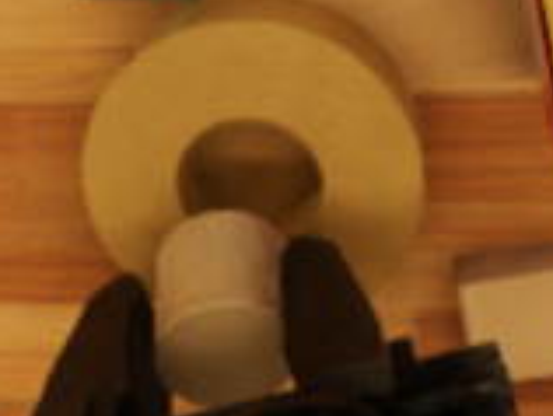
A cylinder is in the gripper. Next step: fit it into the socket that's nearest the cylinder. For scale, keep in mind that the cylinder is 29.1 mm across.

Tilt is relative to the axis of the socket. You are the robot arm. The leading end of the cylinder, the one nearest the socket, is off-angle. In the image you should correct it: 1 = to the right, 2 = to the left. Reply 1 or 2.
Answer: 1
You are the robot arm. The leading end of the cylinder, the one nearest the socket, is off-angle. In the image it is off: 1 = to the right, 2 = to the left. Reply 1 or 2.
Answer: 2
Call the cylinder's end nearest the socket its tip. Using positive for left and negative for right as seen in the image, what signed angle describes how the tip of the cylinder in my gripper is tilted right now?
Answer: 13°
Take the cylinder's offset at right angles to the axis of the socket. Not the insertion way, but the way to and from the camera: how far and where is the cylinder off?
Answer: 15 mm too far from the camera
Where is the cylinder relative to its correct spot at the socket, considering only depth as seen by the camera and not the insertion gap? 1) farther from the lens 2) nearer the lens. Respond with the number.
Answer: 1
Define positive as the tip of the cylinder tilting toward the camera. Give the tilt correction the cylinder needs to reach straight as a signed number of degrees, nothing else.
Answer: -8
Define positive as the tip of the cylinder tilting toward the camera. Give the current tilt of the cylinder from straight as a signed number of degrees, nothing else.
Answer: 8
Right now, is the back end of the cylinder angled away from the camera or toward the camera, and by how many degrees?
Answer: Away from the camera, 8 degrees
